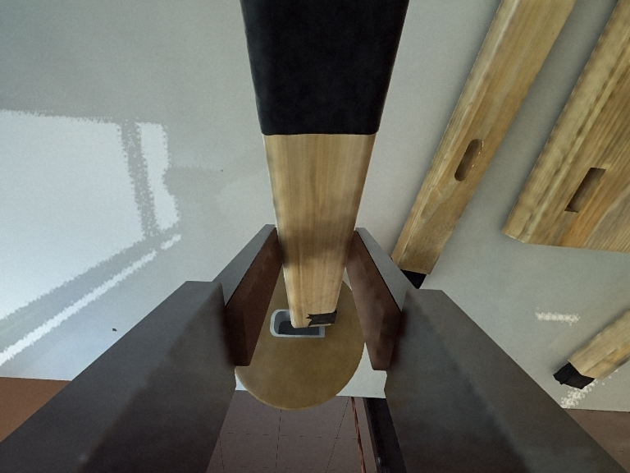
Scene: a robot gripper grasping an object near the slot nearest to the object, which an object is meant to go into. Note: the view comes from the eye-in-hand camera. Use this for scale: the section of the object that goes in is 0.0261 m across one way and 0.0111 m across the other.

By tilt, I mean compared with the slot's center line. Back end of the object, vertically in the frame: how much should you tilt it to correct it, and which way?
6.2°, down

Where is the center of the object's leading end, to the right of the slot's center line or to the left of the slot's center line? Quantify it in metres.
right, 0.009 m

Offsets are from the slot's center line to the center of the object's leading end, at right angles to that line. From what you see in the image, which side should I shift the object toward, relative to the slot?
The left

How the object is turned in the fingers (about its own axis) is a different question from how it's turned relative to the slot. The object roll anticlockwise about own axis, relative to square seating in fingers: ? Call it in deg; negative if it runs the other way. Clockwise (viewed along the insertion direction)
6.5

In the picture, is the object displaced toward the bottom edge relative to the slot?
No

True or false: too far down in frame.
False

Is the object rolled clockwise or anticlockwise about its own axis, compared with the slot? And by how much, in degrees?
anticlockwise, 5.1°

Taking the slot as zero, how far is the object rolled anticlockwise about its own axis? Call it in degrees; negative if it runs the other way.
5.1

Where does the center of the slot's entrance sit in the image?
(297, 322)

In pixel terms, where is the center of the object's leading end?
(312, 319)

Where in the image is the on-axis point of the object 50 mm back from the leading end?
(313, 276)

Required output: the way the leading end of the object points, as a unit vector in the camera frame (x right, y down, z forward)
[-0.03, 0.68, 0.73]

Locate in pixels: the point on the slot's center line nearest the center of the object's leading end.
(297, 321)

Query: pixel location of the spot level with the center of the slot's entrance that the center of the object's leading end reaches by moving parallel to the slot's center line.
(311, 320)

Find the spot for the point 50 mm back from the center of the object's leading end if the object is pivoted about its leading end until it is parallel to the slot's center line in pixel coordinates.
(313, 287)
